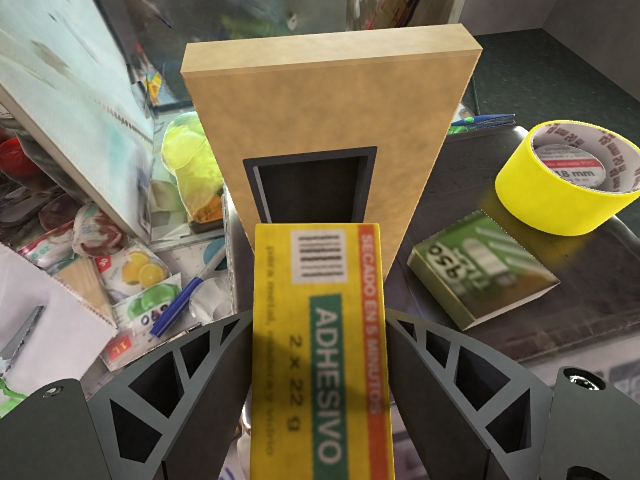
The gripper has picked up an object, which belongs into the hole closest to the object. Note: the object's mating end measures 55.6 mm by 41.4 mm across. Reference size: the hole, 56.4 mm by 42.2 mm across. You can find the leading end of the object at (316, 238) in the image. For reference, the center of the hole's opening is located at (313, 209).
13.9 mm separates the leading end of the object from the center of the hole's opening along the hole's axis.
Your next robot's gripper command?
Tilt the object's tail end 6° to the right and 21° nearer to the camera, pivoting on its leading end. Move the object 0.7 mm to the right and 2.2 mm nearer to the camera. Then guide it straight in.
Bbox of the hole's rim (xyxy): [252, 155, 368, 247]
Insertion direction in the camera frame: [-0.13, -0.84, 0.53]
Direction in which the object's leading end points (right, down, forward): [-0.04, -0.98, 0.20]
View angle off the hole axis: 52°
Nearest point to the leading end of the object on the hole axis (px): (317, 235)
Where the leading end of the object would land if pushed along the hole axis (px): (312, 212)
